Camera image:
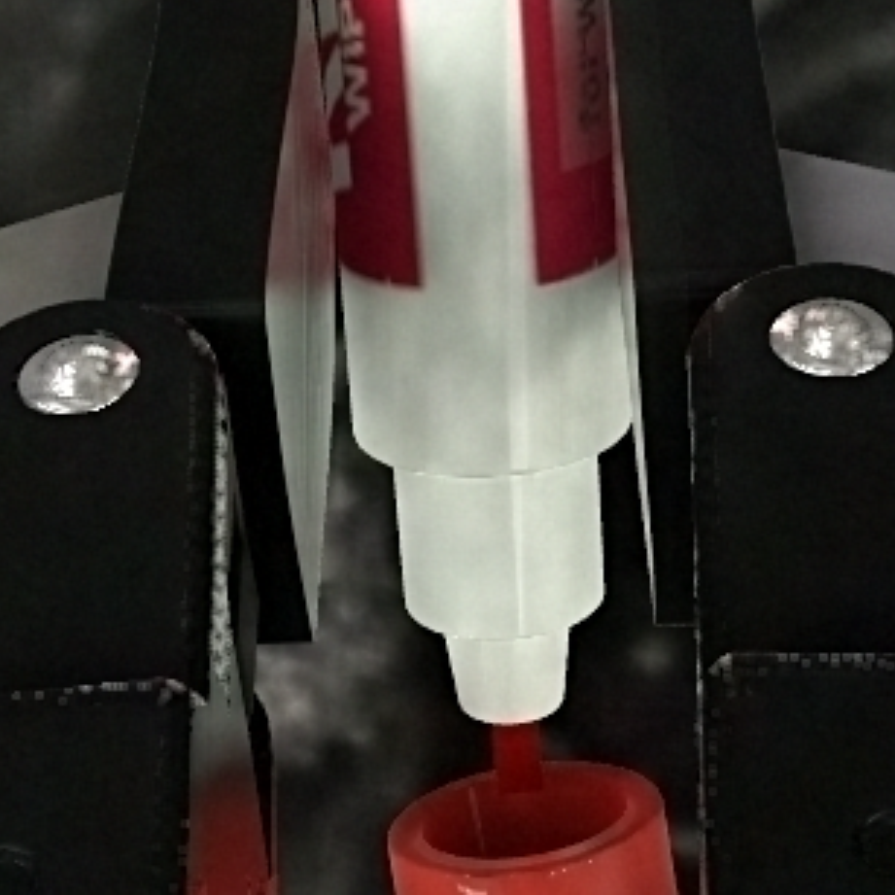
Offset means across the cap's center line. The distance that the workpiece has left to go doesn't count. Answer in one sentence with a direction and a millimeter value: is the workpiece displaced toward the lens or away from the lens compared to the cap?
It is displaced 1.6 mm away from the lens.

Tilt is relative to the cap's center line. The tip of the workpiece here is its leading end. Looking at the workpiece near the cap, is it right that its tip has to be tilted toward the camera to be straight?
Yes

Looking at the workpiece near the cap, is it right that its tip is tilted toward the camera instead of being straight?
No

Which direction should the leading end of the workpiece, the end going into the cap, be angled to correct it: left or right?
right
